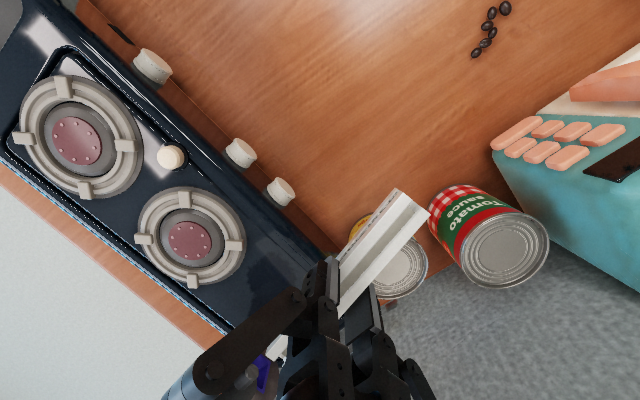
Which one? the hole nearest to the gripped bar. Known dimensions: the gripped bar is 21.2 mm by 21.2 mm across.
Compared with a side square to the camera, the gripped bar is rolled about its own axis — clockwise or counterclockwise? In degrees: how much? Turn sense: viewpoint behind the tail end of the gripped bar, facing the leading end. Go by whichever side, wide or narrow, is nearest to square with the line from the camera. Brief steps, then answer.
Across its leading end, its midline runs from (268, 343) to (293, 361)
Square to the camera, that would run from (270, 340) to (292, 364)
So it's rolled about 19° counterclockwise
So: 19° counterclockwise

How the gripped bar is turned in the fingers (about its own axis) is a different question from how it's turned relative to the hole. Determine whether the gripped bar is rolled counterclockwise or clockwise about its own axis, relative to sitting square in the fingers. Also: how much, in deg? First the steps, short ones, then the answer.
Across its leading end, its midline runs from (268, 343) to (293, 361)
Square in the fingers, that would run from (268, 345) to (293, 359)
So it's rolled about 9° clockwise
So: 9° clockwise

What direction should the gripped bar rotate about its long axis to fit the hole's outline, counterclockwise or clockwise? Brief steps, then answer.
Across its leading end, its midline runs from (268, 343) to (293, 361)
Matched to the hole, that would run from (268, 345) to (293, 360)
So it's rolled about 6° clockwise
So: Counterclockwise

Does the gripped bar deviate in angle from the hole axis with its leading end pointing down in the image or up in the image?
Down

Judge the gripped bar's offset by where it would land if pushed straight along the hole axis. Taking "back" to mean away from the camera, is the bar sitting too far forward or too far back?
too far forward

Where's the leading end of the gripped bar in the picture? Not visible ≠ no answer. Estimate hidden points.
(281, 352)

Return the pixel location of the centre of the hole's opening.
(254, 367)

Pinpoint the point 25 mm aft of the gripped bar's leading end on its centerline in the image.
(303, 326)

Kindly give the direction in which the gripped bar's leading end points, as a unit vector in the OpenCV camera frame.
[-0.61, 0.77, 0.17]

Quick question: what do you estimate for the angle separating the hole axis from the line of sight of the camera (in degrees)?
49

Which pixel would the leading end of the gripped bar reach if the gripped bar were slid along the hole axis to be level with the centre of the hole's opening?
(249, 376)

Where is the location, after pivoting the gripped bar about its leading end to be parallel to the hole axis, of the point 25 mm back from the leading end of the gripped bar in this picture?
(307, 332)
